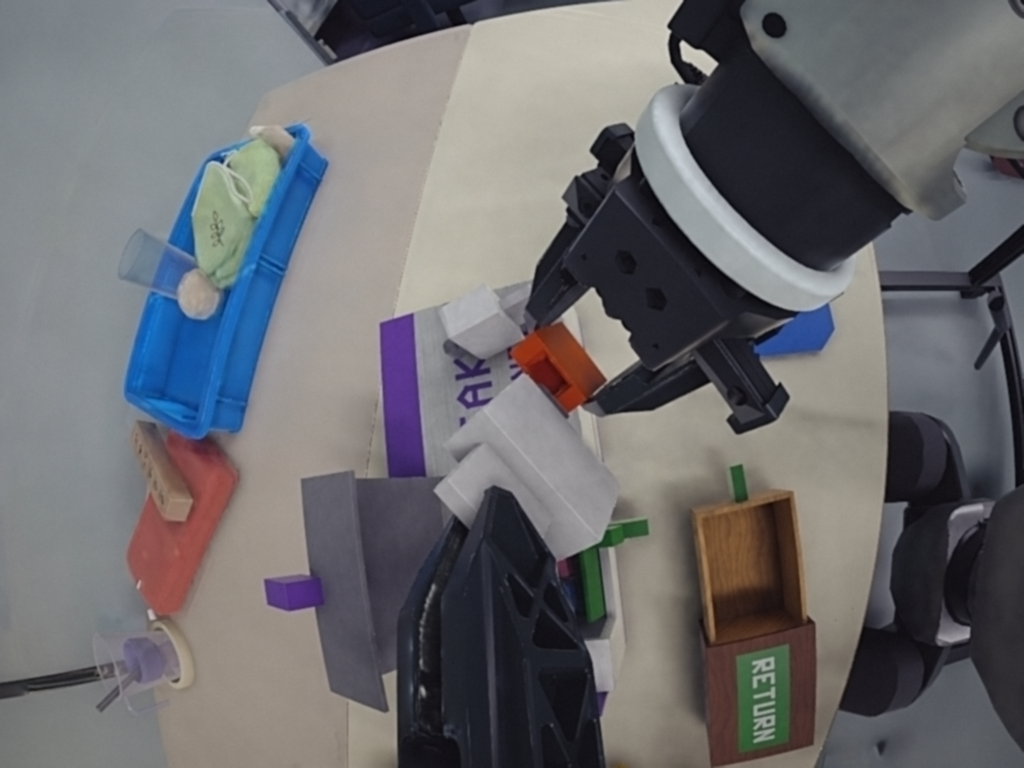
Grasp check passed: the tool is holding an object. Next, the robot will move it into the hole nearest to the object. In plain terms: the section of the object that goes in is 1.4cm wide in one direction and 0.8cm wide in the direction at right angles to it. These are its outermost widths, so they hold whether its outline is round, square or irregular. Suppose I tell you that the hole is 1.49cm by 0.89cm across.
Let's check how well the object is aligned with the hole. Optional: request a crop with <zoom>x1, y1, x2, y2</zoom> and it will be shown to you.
<zoom>410, 270, 680, 540</zoom>
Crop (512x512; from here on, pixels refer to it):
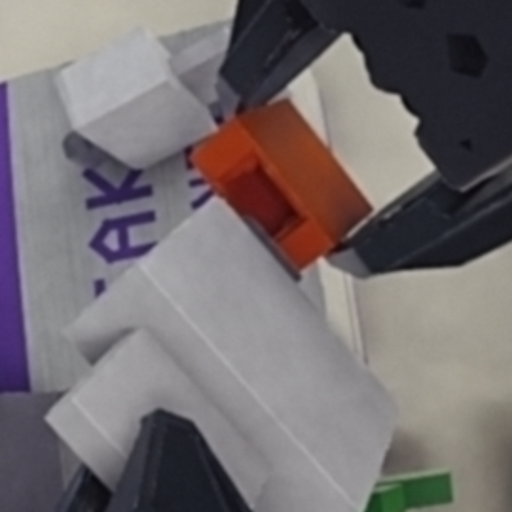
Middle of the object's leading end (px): [265, 251]
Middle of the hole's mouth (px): [259, 200]
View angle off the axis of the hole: 29 degrees
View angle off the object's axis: 30 degrees
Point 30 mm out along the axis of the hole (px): [186, 247]

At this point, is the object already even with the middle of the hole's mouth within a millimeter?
No
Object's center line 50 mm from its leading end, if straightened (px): [99, 378]
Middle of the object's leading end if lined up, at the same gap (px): [209, 232]
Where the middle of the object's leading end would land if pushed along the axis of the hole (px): [310, 216]

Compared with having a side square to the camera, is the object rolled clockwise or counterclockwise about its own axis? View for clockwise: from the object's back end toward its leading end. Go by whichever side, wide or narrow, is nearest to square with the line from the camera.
Clockwise

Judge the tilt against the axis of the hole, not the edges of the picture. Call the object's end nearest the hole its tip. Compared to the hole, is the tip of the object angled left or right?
Left.

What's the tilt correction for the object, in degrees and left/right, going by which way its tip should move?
5° right

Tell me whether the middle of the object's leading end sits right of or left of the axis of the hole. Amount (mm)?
Right, 10.7 mm

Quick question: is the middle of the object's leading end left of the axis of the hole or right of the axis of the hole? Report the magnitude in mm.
Right, 10.7 mm

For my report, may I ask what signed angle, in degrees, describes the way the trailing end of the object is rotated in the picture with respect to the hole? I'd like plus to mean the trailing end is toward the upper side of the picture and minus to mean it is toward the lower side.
-4°

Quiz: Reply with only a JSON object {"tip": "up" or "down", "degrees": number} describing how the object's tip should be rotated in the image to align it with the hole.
{"tip": "down", "degrees": 4}

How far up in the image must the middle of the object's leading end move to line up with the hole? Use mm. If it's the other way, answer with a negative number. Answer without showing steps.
1.7

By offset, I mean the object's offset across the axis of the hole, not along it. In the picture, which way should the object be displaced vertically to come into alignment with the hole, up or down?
Up
